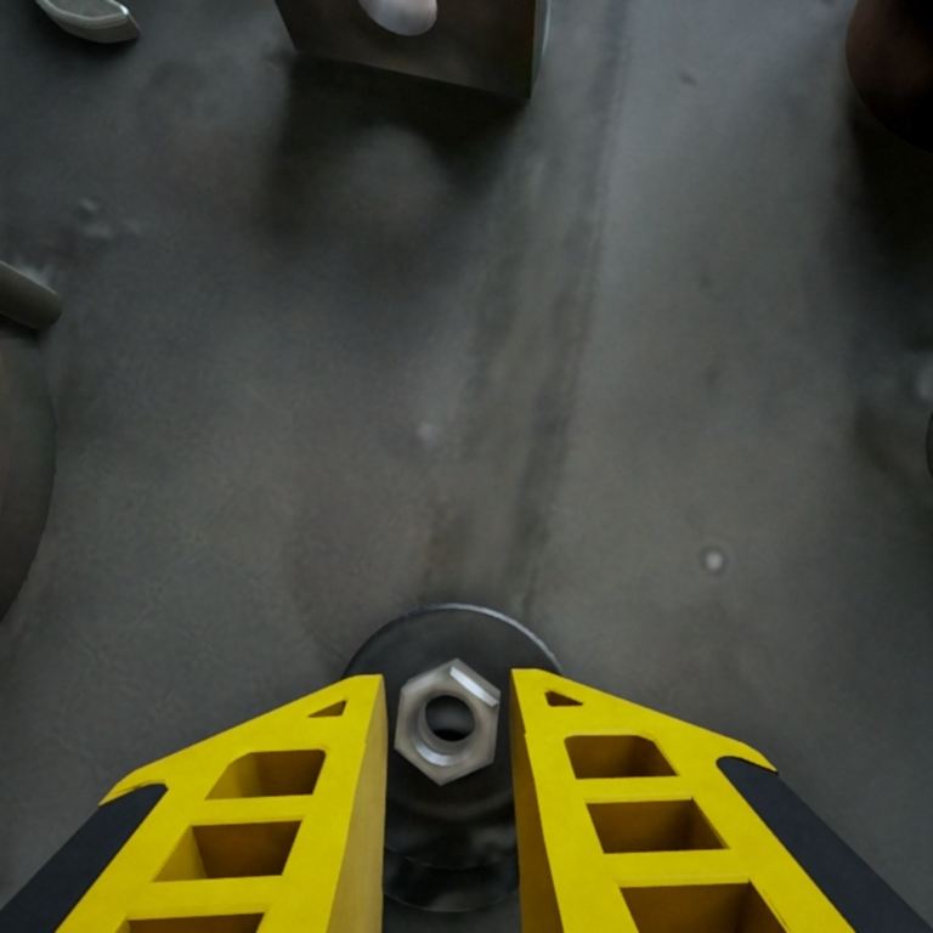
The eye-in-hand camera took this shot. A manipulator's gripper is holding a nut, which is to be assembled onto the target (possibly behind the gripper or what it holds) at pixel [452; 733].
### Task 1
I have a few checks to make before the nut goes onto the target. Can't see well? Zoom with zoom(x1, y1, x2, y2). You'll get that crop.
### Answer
zoom(200, 413, 720, 933)
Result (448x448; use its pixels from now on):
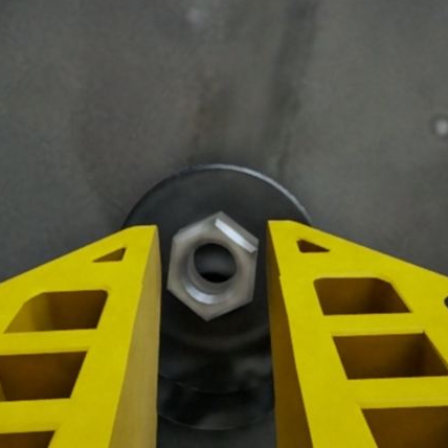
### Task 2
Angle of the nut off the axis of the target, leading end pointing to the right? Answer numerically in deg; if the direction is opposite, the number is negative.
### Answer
1.7
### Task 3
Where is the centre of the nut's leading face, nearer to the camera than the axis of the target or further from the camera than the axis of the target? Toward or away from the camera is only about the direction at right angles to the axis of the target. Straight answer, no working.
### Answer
nearer
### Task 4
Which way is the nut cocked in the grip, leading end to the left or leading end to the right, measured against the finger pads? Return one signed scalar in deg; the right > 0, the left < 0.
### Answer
7.4
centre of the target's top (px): (217, 276)
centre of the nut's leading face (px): (216, 258)
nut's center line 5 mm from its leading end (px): (213, 266)
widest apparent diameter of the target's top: 231 px
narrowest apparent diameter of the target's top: 216 px
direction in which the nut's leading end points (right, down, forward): [0.10, 0.13, 0.99]
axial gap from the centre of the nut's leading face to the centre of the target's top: 5.2 mm
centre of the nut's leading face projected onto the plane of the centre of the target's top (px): (218, 251)
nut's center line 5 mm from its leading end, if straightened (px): (213, 266)
